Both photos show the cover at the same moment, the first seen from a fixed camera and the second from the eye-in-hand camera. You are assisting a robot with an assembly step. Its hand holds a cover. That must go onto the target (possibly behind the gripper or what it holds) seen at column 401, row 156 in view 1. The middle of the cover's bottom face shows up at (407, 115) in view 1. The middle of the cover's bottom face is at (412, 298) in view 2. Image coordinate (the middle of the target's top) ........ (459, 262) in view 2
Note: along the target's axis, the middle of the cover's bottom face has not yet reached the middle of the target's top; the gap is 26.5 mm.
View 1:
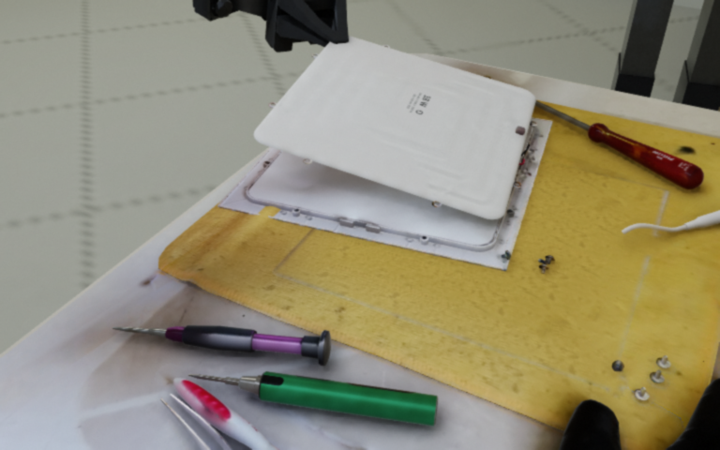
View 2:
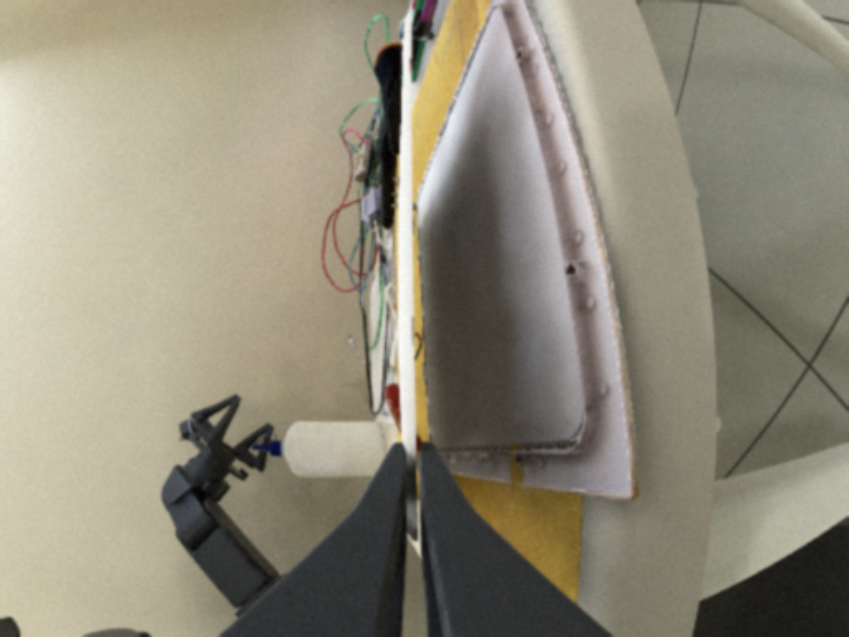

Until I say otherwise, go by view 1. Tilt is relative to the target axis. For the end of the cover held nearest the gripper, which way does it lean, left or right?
right
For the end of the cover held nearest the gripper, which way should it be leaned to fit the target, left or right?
left
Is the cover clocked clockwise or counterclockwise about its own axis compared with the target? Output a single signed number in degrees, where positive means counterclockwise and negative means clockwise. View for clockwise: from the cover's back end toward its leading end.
1
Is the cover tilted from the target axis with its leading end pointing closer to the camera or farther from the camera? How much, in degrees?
farther, 5 degrees
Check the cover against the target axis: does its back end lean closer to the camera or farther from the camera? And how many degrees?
closer, 5 degrees
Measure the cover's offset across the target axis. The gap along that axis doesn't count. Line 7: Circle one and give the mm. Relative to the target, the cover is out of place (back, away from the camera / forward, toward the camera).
Back, away from the camera, 21.1 mm
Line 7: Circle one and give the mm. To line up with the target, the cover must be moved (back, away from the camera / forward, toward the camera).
Forward, toward the camera, 21.1 mm
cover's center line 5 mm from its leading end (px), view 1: (408, 110)
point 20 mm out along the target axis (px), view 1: (402, 135)
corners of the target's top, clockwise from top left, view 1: (330, 86), (545, 120), (502, 256), (231, 198)
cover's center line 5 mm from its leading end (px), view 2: (401, 299)
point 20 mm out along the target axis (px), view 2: (421, 261)
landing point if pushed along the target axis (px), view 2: (464, 299)
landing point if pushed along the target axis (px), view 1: (406, 143)
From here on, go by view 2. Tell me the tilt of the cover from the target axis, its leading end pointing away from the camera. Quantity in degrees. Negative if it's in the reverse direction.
-10
